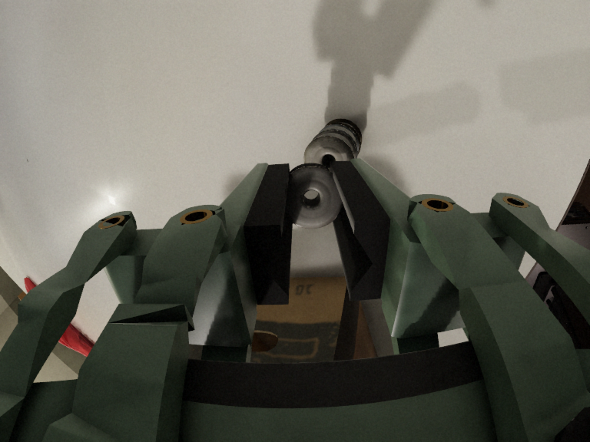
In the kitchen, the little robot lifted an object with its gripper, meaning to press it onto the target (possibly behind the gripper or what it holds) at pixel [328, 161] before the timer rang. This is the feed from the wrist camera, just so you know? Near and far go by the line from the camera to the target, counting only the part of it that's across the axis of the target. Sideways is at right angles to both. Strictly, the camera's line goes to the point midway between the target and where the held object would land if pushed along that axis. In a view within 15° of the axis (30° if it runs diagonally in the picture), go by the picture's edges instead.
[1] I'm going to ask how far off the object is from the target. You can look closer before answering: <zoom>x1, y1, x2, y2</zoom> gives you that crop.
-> <zoom>230, 110, 370, 250</zoom>
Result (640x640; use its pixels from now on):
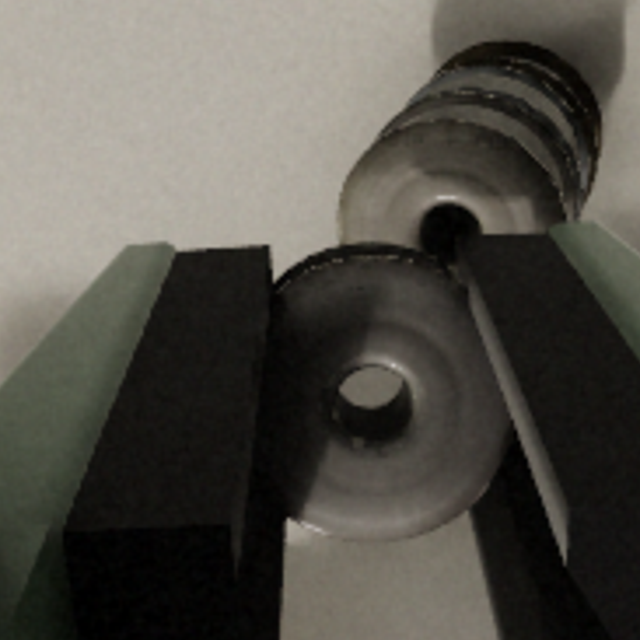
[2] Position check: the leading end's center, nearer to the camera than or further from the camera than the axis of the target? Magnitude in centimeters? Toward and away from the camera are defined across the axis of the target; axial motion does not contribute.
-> 0.7 cm further
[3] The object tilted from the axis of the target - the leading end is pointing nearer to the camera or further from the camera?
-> further
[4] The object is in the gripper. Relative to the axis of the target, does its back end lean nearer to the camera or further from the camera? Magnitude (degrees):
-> 20° nearer
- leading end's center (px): (369, 373)
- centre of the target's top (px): (449, 235)
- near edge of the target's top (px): (500, 134)
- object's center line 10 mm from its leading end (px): (373, 400)
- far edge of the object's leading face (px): (317, 489)
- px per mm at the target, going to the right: 10.8
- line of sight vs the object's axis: 12°
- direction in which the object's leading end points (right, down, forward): [0.03, -0.31, 0.95]
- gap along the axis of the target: 1.8 cm
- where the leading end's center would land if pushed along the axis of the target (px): (412, 287)
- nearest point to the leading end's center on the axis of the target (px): (410, 314)
